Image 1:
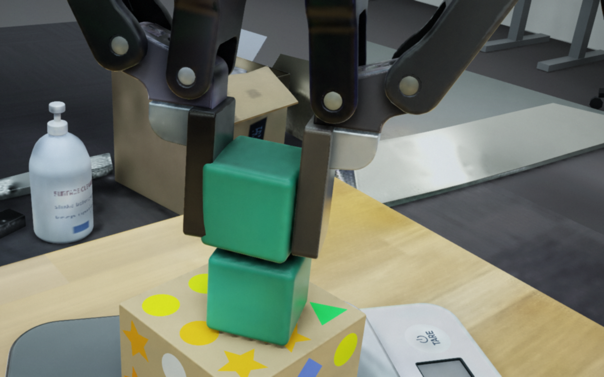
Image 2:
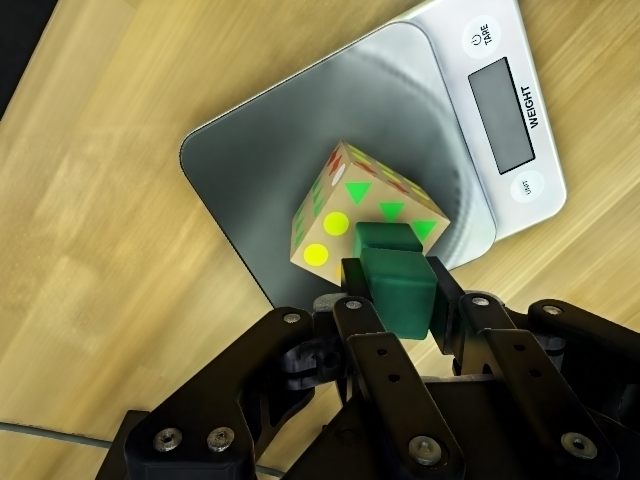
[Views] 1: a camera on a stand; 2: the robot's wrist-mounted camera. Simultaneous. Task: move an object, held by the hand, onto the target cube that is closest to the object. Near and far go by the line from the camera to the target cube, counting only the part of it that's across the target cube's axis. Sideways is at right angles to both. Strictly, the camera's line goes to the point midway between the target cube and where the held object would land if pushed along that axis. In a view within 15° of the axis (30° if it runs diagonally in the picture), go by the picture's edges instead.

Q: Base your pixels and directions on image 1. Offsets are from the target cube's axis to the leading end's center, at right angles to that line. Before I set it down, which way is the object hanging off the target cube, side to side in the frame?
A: Left

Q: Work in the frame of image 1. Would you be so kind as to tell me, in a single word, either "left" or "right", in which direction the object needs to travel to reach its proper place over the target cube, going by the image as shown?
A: right

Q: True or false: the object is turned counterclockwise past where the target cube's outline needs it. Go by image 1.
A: False

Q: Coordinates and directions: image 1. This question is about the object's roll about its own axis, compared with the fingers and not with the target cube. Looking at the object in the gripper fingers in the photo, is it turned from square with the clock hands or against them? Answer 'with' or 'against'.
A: with

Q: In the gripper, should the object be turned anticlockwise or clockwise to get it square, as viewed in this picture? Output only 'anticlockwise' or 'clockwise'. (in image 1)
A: anticlockwise

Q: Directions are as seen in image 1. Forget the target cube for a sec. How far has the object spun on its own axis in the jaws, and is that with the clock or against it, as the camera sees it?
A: 7 degrees with the clock
